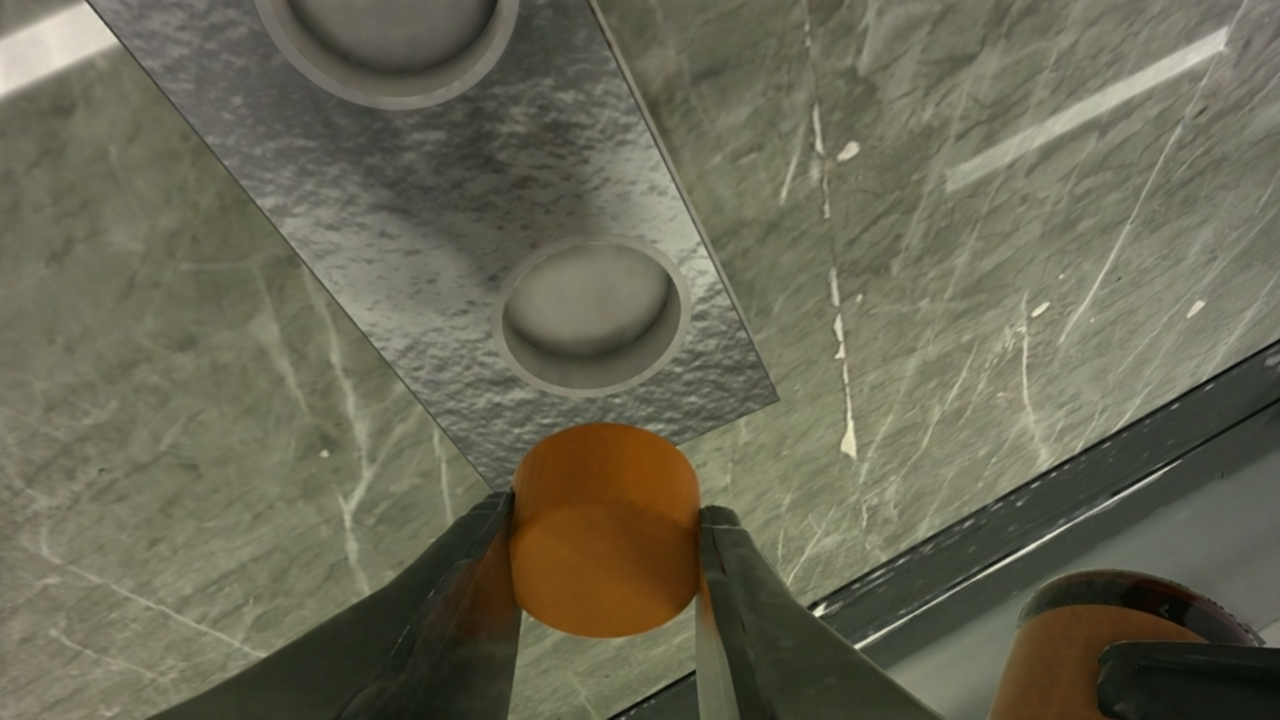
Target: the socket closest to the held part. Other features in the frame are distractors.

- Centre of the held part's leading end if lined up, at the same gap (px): (622, 459)
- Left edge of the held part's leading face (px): (512, 508)
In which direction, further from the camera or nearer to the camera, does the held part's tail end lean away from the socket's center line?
Nearer
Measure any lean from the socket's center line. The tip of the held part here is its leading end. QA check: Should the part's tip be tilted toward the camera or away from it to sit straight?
The tip should be tilted 5.3° toward the camera.
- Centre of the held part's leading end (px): (605, 497)
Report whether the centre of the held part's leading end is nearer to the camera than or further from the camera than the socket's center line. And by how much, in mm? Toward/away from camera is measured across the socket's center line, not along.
Further, 7.0 mm
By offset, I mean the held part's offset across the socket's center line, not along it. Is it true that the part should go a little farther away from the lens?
No
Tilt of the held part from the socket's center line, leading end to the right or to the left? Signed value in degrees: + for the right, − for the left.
8.2
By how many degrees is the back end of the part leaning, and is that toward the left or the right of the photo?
8.2°, toward the left.
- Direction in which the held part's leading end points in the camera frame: [-0.01, -0.56, 0.83]
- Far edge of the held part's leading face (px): (618, 564)
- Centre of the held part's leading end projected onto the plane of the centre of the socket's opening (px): (578, 355)
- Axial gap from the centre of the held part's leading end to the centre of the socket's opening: 35.1 mm
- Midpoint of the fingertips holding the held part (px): (601, 481)
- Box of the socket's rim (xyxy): [502, 242, 680, 389]
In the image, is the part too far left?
Yes
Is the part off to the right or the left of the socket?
It's off to the left.
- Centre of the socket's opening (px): (592, 319)
